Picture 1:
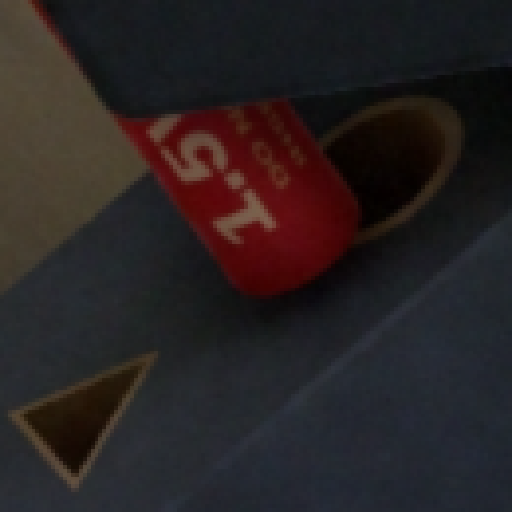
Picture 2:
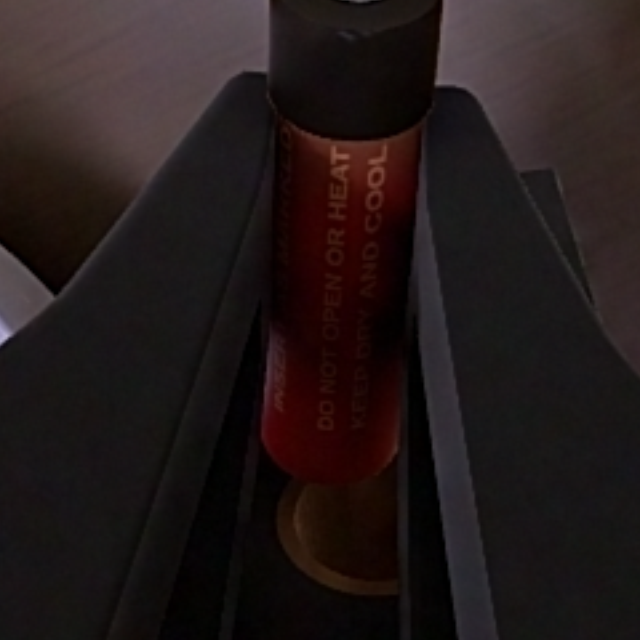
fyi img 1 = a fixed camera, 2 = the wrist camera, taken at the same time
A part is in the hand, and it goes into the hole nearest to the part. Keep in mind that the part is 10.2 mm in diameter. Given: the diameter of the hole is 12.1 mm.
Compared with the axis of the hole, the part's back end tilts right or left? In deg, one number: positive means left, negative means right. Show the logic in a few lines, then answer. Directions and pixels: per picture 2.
Leading end at [330, 437]
30 mm back along its center line: [347, 144]
If it were straight, that would be at [299, 136]
The difference has a component of 47.3 px right
At about 15.97 px/mm, that's 47.3 / 15.97 = 3.0 mm
Its back end leans asin(3.0 / 30) = 6° that way, so its leading end points left
Answer: -6
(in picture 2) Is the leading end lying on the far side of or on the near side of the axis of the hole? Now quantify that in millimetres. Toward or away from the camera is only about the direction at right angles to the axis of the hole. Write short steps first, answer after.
Picture 2: leading end at [330, 437], hole at [380, 514]
Picture 1: leading end at [300, 250], hole at [369, 172]
Let g be the gap along the axis, d the offset away from picture 2's camera, and s the offset to the right in picture 2
s ≈ -3.0 mm
In picture 2 it looks 6.2 mm out along the axis: 0.61 g + 0.8 d + 0.02 s = 6.2
In picture 1 it looks -1.7 mm out along the axis: 0.84 g - 0.07 d + 0.54 s = -1.7
Solving: g = 0.5 mm, d = 7.4 mm
Answer: 7.4 mm to the far side
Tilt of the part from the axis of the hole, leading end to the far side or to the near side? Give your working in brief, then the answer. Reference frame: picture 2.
If it were straight, the part would be seen about 40° from end-on
It's seen about 39° from end-on
Its back end leans 40 - 39 = 1° to the near side, so its leading end points to the far side
Answer: far side
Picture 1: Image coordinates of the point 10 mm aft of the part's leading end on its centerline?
[224, 142]
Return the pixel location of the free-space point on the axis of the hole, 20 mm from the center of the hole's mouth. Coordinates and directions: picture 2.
[364, 329]
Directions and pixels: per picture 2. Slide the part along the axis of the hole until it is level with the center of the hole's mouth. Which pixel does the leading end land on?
[331, 442]
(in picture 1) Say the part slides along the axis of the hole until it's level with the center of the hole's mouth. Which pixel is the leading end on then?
[305, 256]
